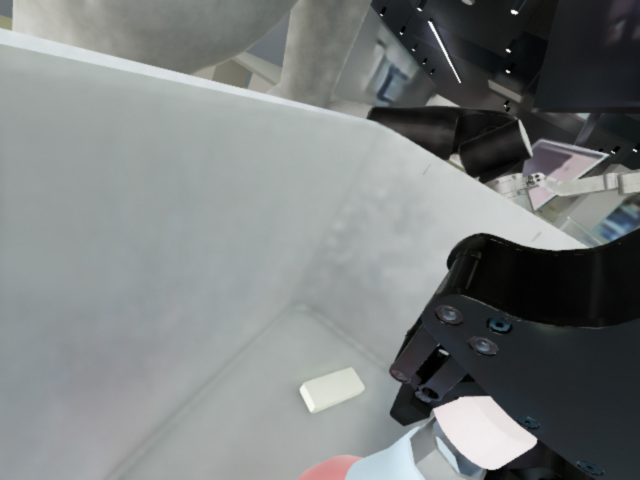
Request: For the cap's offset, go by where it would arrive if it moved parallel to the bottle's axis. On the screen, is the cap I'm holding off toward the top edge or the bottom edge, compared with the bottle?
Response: top
